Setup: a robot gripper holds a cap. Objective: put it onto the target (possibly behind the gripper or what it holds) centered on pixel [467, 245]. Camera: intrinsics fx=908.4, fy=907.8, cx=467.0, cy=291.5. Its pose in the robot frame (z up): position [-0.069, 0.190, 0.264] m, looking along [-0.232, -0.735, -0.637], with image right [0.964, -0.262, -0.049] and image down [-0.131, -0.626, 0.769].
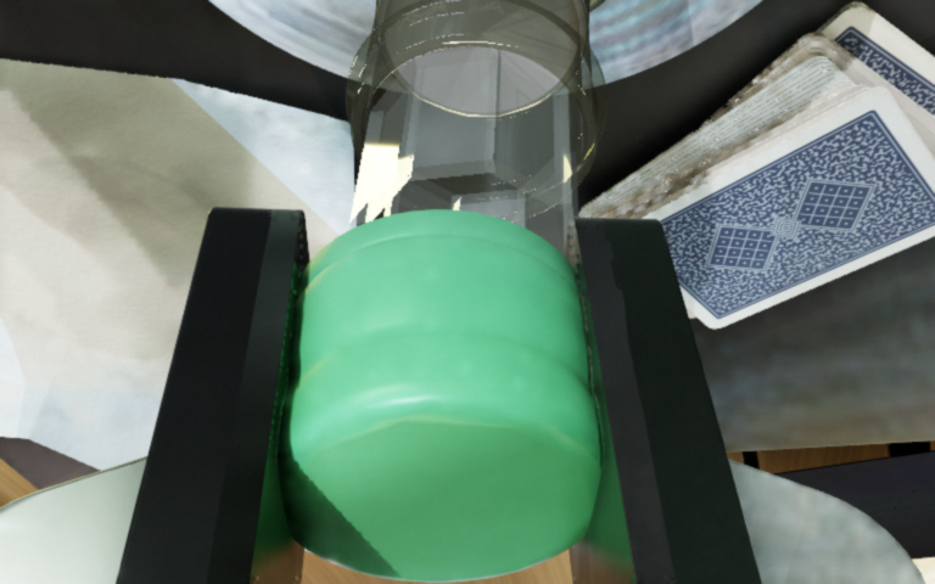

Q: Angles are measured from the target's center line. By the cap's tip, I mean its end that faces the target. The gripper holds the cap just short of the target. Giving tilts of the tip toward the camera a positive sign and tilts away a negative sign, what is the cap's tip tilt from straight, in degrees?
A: -4°

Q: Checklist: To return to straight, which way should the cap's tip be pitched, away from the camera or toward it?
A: The tip should be pitched 4° toward the camera.

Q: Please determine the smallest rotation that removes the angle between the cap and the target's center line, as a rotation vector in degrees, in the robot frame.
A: [3, -5, 0]

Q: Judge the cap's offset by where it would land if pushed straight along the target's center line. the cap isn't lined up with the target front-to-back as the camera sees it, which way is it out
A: back, away from the camera

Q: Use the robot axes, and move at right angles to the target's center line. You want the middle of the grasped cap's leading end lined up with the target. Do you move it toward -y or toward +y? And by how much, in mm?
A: 2.8 mm +y

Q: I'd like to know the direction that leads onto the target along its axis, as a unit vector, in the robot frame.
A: [0.00, 0.00, -1.00]

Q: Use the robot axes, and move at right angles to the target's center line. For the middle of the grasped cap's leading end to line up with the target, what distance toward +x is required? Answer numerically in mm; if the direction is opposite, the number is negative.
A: 2.9

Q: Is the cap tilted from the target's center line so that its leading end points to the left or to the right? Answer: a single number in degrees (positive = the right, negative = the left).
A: -4

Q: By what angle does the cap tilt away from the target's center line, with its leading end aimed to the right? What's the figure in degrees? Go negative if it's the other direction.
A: -4

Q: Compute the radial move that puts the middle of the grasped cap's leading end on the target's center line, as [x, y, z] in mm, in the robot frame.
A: [2.9, 2.8, 0.0]
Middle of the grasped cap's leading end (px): [439, 317]
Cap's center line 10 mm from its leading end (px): [440, 412]
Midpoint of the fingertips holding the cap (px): [436, 290]
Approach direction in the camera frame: [0.05, -0.77, 0.64]
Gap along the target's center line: 5.4 mm
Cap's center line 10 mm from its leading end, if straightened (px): [430, 417]
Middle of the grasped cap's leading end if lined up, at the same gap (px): [463, 293]
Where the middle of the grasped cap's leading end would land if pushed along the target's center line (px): [443, 270]
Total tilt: 6°
